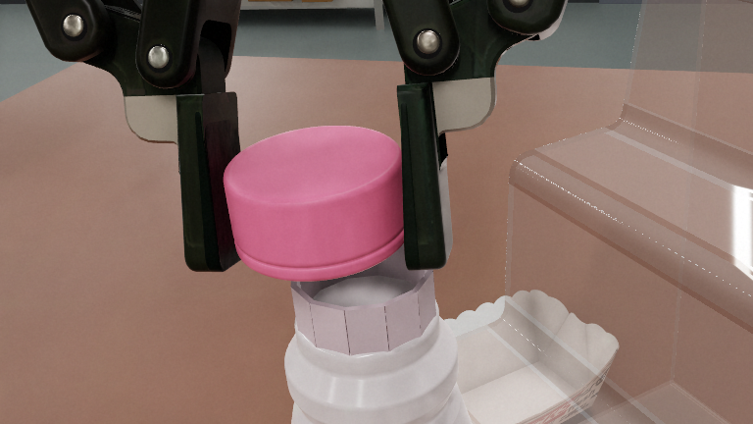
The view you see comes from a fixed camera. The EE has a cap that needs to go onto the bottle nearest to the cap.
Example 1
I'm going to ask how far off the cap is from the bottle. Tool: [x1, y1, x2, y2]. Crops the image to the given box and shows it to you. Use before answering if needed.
[150, 34, 540, 424]
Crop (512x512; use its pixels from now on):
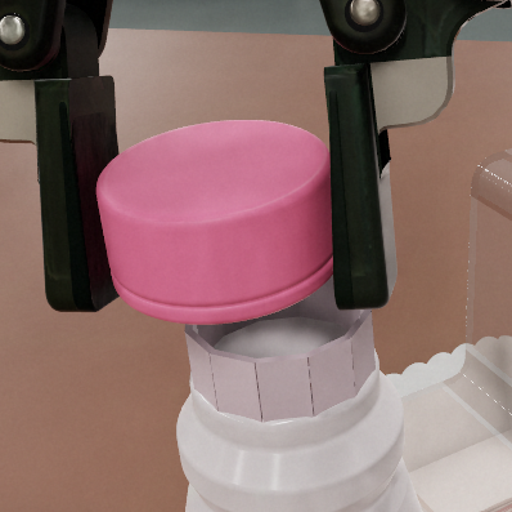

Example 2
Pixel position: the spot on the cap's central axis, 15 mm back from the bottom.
(216, 185)

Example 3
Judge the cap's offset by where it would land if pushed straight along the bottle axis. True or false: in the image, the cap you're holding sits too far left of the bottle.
True

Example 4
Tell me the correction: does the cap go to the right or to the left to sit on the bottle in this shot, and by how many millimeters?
To the right, 7.5 millimeters

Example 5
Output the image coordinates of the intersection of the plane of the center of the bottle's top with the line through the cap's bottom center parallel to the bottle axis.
(236, 319)

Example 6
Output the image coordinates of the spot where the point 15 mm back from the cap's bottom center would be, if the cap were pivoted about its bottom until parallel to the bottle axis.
(217, 185)

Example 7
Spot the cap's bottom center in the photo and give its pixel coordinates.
(228, 264)

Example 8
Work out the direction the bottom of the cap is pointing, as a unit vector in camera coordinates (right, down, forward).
[0.11, 0.88, 0.47]

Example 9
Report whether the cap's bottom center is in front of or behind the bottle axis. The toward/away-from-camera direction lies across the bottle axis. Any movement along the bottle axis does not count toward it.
In front
